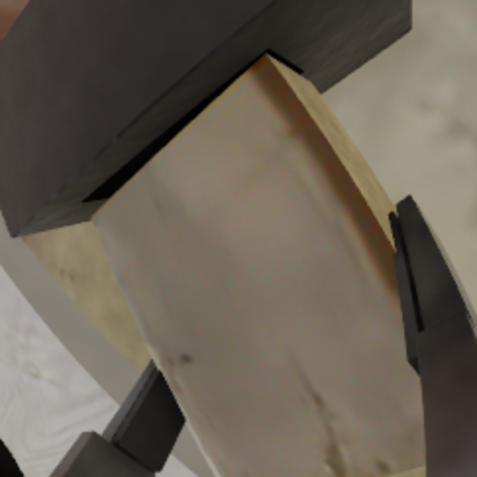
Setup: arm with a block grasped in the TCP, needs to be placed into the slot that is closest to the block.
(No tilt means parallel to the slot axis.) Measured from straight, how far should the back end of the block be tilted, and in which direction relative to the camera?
8°, away from the camera
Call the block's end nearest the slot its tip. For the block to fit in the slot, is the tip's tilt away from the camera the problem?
Yes
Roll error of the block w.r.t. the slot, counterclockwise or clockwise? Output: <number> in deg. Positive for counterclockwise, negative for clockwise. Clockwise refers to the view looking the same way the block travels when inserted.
2
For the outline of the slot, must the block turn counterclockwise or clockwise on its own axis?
clockwise
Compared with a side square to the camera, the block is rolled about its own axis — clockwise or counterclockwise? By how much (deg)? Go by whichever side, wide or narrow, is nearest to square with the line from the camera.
counterclockwise, 30°
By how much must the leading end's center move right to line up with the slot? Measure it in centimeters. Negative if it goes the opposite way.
-0.02
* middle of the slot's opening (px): (188, 138)
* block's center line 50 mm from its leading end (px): (286, 319)
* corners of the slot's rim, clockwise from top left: (79, 203), (268, 48), (304, 71), (141, 192)
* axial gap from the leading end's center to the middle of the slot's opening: 0.44 cm
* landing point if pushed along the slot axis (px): (189, 138)
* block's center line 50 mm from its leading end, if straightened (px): (285, 315)
